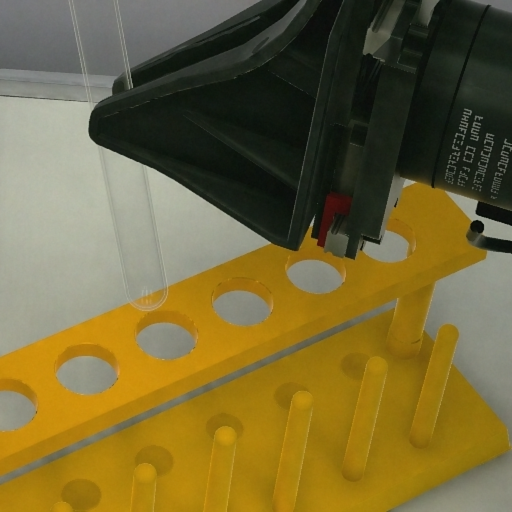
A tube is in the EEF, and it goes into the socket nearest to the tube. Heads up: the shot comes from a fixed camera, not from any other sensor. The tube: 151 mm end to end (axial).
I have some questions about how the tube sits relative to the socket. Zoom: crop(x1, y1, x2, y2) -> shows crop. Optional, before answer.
crop(40, 130, 270, 360)
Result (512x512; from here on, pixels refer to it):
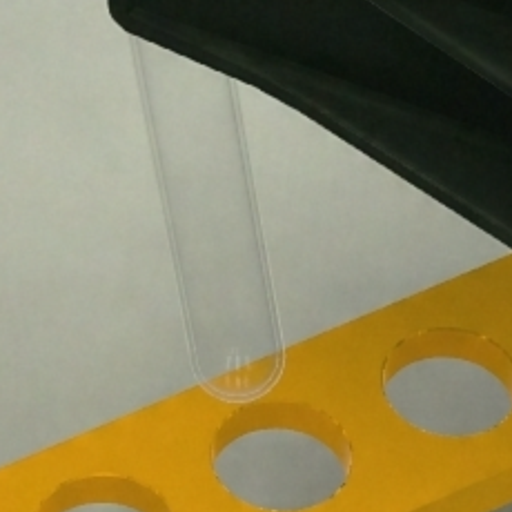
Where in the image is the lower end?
(244, 392)
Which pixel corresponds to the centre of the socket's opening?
(281, 454)
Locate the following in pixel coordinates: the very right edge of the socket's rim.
(351, 460)
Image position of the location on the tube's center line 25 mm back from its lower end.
(221, 266)
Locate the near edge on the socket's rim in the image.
(276, 509)
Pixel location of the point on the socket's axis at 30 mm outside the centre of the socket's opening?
(293, 332)
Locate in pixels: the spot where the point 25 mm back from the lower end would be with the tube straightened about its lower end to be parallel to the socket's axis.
(253, 288)
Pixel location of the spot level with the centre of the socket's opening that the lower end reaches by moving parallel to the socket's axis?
(241, 431)
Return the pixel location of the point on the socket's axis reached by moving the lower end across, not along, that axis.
(285, 415)
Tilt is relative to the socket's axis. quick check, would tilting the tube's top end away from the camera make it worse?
yes
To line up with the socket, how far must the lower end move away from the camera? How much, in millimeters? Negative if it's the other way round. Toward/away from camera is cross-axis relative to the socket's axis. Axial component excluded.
-3.9
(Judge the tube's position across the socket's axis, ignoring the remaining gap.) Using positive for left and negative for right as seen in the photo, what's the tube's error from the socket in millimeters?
+6.7 mm
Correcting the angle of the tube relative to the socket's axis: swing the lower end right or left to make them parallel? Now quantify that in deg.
12° left
